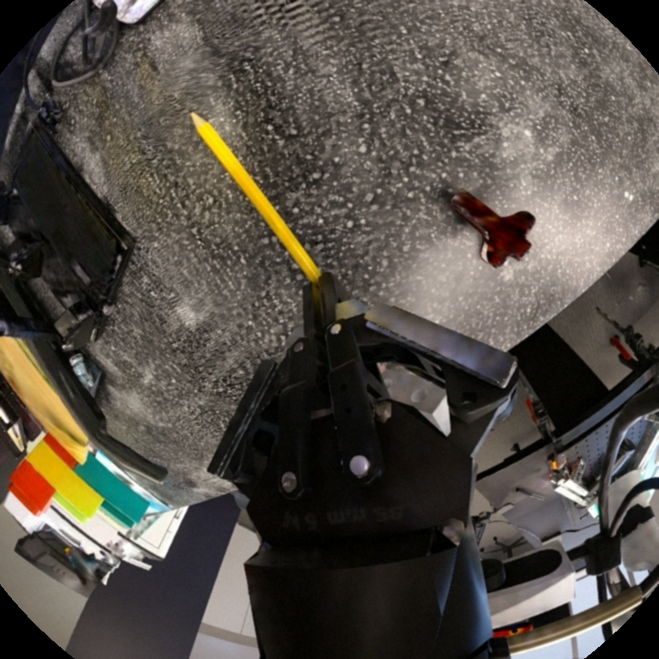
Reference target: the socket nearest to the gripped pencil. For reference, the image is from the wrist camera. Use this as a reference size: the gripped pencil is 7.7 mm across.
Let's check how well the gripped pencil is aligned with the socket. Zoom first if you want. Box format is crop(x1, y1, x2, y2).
crop(330, 330, 430, 430)
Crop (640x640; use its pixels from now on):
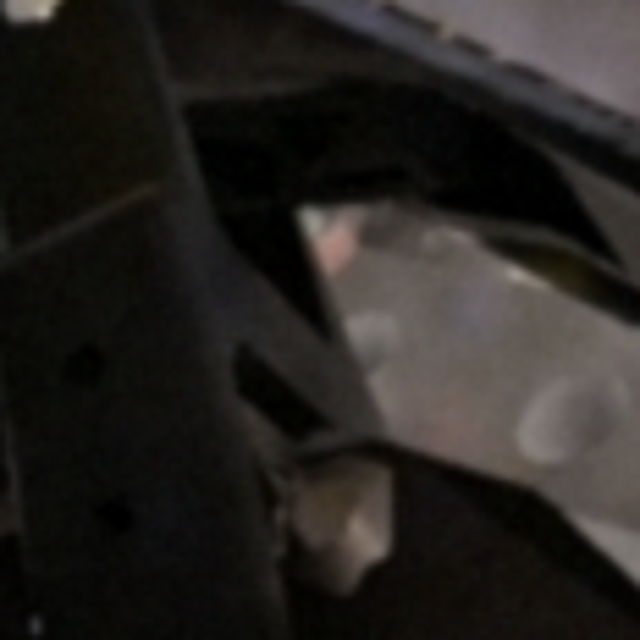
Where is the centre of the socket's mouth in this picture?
[350, 351]
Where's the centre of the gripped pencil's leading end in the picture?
[329, 252]
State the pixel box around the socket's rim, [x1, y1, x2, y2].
[304, 312, 397, 391]
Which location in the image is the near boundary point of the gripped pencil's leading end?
[342, 269]
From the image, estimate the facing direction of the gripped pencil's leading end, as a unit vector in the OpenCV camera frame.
[0.54, 0.70, 0.47]
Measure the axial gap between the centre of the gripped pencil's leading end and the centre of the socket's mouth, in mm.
13.8
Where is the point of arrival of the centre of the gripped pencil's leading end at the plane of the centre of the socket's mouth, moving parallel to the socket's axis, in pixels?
[392, 340]
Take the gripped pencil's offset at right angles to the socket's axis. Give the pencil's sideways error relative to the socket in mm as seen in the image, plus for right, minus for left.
+4.3 mm
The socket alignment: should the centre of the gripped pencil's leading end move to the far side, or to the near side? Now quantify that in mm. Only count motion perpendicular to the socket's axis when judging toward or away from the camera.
3.0 mm to the far side
